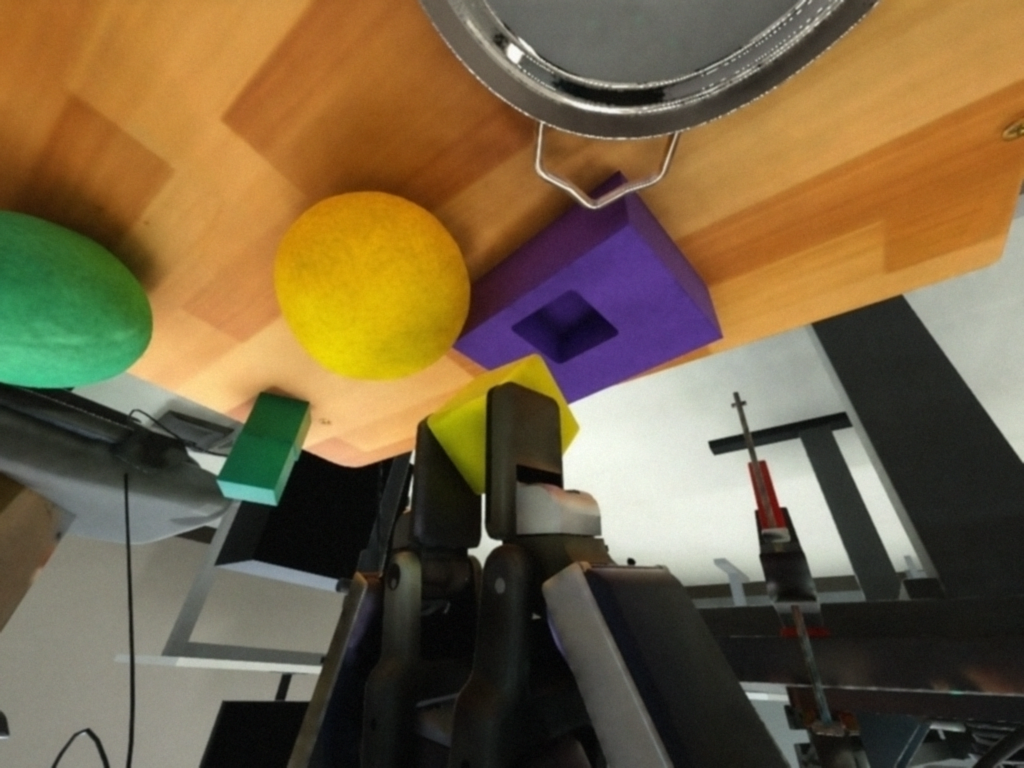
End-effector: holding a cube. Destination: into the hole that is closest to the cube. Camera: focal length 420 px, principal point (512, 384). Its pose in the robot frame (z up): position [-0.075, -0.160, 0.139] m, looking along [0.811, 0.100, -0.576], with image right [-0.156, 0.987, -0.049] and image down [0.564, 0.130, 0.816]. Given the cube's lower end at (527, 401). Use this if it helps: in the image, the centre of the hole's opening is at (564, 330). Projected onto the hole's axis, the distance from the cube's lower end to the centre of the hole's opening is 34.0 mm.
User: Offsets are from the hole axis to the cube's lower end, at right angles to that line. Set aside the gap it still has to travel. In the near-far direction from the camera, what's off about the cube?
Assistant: It's too near the camera.
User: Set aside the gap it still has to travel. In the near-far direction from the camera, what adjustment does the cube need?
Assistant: Move it farther from the camera.
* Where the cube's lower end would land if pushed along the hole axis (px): (529, 325)
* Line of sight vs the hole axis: 47.5°
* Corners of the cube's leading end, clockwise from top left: (475, 375), (540, 350), (583, 428), (516, 443)
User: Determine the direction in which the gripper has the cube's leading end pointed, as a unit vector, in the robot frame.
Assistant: [0.26, 0.48, -0.84]
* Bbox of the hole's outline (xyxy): [508, 287, 621, 365]
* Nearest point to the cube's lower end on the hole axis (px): (567, 406)
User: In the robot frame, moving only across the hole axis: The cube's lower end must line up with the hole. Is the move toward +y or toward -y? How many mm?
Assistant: +y, 13.6 mm
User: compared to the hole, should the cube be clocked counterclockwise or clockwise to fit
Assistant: counterclockwise
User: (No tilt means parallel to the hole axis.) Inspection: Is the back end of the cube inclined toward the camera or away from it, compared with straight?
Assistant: The back end is inclined 23.1° toward the camera.
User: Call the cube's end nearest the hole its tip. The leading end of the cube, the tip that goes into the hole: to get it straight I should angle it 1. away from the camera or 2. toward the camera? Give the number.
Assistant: 2
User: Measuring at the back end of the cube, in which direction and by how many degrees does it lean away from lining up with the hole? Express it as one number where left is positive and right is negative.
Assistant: +24.4°
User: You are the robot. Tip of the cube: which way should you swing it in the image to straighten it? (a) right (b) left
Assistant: b
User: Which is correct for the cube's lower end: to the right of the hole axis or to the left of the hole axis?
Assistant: Left
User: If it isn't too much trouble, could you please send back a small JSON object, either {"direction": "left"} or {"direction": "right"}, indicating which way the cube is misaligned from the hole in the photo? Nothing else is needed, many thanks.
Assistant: {"direction": "left"}
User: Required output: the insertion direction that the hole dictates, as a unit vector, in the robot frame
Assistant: [0.00, 0.00, -1.00]
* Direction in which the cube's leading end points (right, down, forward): [0.48, -0.48, 0.74]
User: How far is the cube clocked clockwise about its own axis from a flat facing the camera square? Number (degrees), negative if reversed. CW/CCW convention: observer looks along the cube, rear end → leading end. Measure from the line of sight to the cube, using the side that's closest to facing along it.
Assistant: 24.4
